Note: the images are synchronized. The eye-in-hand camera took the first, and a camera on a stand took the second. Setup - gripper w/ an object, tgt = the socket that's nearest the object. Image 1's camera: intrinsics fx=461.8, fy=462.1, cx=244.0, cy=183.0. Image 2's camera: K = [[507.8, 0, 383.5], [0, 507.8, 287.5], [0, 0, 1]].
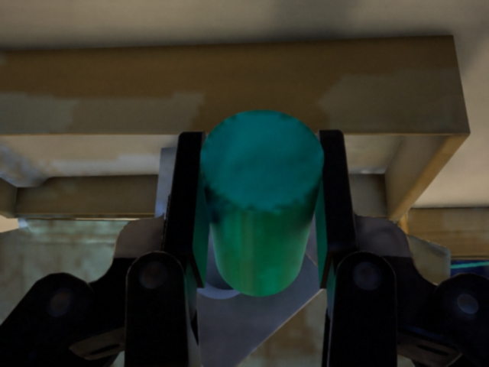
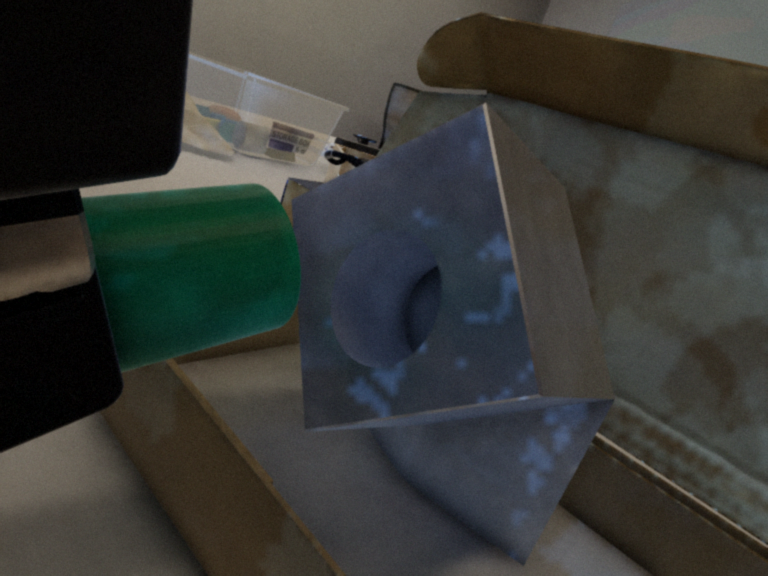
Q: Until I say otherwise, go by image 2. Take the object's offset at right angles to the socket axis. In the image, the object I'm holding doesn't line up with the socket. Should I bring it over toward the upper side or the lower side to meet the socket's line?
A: lower

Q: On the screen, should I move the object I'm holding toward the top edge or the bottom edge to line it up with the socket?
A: bottom

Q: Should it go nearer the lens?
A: Yes

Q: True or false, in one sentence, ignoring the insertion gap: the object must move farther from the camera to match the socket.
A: False, it must not move farther from the camera.

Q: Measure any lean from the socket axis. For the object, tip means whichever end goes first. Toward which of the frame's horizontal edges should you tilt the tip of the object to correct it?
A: Toward the bottom edge

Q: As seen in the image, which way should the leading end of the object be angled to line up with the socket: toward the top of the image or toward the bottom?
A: bottom

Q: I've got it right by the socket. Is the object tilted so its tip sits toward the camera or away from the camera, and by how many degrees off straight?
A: Tip toward the camera, 9°

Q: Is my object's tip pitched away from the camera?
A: No.
